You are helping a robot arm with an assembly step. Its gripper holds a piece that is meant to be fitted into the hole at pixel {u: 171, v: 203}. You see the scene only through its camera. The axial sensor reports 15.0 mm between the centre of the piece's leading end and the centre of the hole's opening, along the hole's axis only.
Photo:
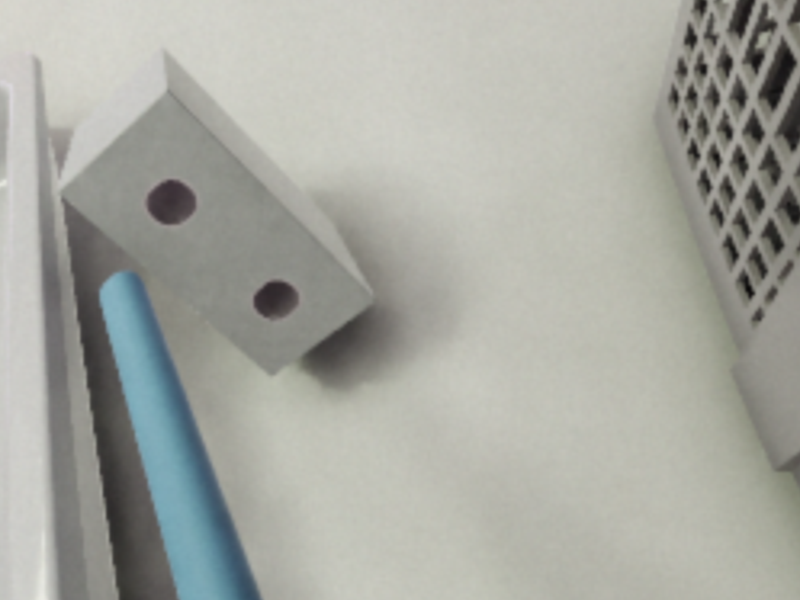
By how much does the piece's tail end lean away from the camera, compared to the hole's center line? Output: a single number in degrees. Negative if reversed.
0
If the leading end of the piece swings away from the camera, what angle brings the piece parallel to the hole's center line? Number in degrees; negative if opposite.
0
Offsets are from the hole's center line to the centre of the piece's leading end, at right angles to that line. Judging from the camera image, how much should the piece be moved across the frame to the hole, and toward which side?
8.9 mm toward the right
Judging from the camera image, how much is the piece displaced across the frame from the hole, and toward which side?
8.9 mm toward the left
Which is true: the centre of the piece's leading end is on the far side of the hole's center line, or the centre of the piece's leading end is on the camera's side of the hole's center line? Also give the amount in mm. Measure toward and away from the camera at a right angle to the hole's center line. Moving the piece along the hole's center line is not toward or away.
8.5 mm to the far side
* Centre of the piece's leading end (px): (121, 289)
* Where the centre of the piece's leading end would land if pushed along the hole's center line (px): (124, 244)
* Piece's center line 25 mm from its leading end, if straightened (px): (115, 396)
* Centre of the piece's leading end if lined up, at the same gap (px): (175, 243)
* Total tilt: 12 degrees
